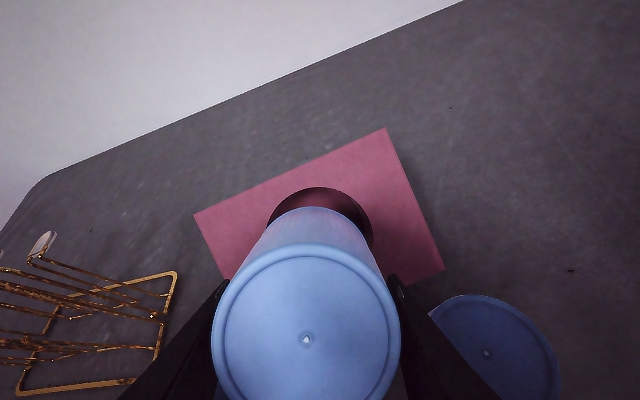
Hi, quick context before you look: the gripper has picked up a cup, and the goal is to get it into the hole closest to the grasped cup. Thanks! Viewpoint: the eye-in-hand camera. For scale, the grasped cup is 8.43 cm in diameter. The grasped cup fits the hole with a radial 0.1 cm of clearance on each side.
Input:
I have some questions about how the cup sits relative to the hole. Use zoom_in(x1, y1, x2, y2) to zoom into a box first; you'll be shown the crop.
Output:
zoom_in(100, 10, 490, 400)
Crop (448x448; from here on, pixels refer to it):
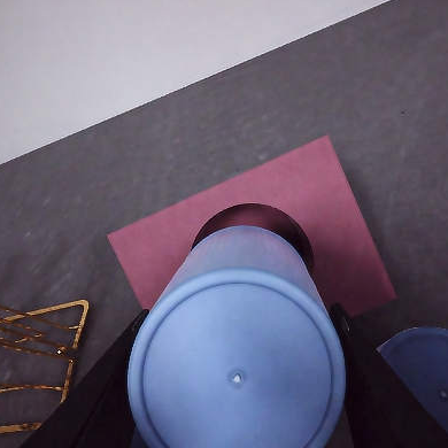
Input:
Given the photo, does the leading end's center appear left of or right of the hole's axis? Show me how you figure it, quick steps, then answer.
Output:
Leading end at (244, 292), hole at (251, 265)
Gap along the axis ≈ 18.2 mm
Pushed straight in, it lands at (244, 284)
Its miss has a component of 7.0 px left
Scale that way ≈ 1.45 px/mm
Offset = 7.0 / 1.45 = 4.8 mm
Answer: left
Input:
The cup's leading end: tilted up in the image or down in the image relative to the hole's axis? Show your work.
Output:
Leading end at (244, 292)
50 mm back along its center line: (242, 315)
If it were straight, that would be at (241, 327)
The difference has a component of 11.6 px up in the image
At about 2.14 px/mm, that's 11.6 / 2.14 = 5.4 mm
Its back end leans asin(5.4 / 50) = 6° that way, so its leading end points down in the image
Answer: down
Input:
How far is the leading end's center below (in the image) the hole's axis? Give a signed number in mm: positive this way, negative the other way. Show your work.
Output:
Leading end at (244, 292), hole at (251, 265)
Gap along the axis ≈ 18.2 mm
Pushed straight in, it lands at (244, 284)
Its miss has a component of 18.3 px down in the image
Scale that way ≈ 1.43 px/mm
Offset = 18.3 / 1.43 = 12.8 mm
Answer: 12.8
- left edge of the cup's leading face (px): (176, 292)
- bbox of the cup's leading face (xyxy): [177, 226, 310, 360]
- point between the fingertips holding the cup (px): (240, 317)
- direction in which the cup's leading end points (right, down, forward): [-0.01, 0.05, 1.00]
